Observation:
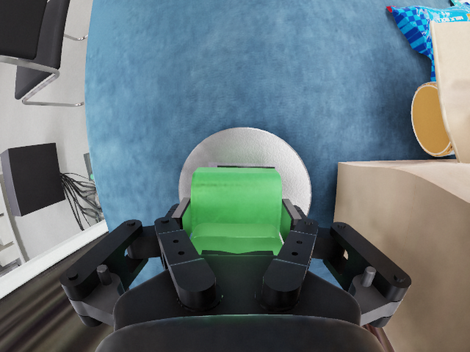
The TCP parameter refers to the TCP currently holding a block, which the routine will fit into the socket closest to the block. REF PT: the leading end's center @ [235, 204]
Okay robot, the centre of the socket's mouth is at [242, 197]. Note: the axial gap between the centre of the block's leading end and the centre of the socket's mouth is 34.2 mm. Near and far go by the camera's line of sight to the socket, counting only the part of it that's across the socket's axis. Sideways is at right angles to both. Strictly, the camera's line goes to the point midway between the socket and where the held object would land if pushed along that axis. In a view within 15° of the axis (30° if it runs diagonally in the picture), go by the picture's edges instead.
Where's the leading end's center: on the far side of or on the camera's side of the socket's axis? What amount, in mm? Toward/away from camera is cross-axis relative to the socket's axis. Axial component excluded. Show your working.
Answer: Leading end at [235, 204], socket at [242, 197]
Gap along the axis ≈ 34.2 mm
Pushed straight in, it lands at [241, 193]
Its miss has a component of 3.2 px towards the camera
Scale that way ≈ 0.95 px/mm
Offset = 3.2 / 0.95 = 3.4 mm
=> 3.4 mm to the camera's side
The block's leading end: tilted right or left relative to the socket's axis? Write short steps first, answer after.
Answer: Leading end at [235, 204]
50 mm back along its center line: [236, 231]
If it were straight, that would be at [222, 228]
The difference has a component of 12.9 px right
At about 1.6 px/mm, that's 12.9 / 1.6 = 8.1 mm
Its rear end leans asin(8.1 / 50) = 9° that way, so its leading end points left
=> left
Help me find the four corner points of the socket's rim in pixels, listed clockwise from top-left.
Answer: [211, 165], [275, 166], [272, 227], [212, 224]
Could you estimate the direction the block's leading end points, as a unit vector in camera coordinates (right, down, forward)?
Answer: [0.00, -0.22, 0.98]
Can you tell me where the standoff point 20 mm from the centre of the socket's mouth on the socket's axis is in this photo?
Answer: [239, 203]
